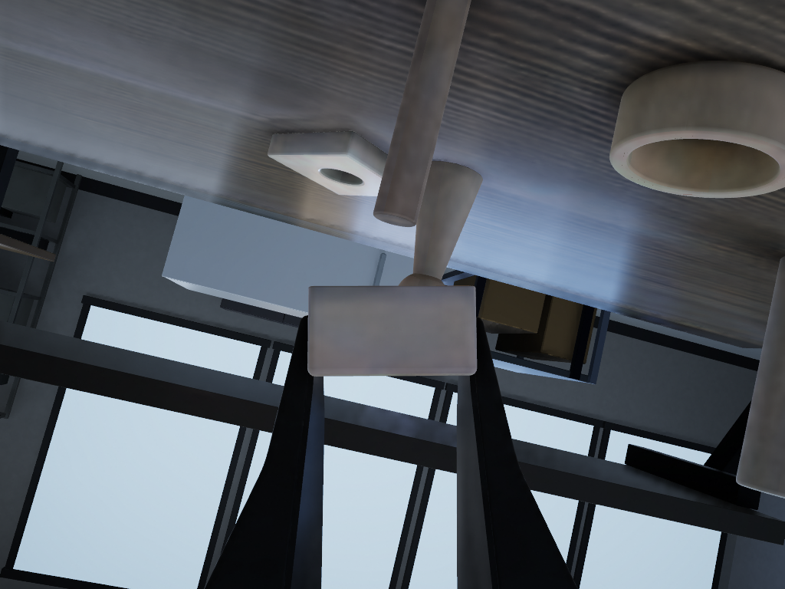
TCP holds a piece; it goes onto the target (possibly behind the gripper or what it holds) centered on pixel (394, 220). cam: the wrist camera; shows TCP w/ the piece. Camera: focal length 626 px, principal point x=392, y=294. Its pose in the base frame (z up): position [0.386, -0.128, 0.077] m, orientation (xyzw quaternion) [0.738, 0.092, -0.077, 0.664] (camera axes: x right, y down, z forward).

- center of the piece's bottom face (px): x=391, y=293
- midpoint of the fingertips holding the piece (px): x=397, y=326
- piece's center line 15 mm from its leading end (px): x=391, y=369
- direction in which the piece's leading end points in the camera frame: [-0.01, -1.00, 0.10]
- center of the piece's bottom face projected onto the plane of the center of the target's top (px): x=407, y=228
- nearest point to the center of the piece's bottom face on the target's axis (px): x=377, y=287

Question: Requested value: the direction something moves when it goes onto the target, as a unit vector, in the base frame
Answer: [0.00, 0.00, -1.00]

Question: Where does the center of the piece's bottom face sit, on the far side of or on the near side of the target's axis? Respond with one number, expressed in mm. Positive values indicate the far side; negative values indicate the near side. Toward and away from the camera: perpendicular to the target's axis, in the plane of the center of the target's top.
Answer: +4.3

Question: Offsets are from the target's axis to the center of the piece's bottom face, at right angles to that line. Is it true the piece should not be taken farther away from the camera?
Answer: Yes

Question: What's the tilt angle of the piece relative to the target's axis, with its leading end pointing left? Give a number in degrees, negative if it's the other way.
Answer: +14

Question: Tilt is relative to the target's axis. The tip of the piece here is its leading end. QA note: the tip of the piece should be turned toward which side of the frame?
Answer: Right

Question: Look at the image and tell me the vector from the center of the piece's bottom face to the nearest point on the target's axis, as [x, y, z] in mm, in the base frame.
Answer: [-2.9, 4.3, 0.0]

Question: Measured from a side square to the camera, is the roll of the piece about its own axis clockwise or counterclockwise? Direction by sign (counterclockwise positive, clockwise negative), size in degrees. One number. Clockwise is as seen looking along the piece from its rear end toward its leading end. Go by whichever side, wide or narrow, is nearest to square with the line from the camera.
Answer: -1

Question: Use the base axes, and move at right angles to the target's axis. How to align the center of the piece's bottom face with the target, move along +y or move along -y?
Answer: +y

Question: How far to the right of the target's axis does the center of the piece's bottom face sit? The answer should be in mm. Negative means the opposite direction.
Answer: +2.9

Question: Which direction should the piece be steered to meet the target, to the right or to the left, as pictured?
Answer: It should be steered to the left.

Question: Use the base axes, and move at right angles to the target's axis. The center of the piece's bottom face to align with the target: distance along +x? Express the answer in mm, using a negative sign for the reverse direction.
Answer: -2.9

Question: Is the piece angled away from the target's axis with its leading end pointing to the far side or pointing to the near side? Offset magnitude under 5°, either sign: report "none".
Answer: none
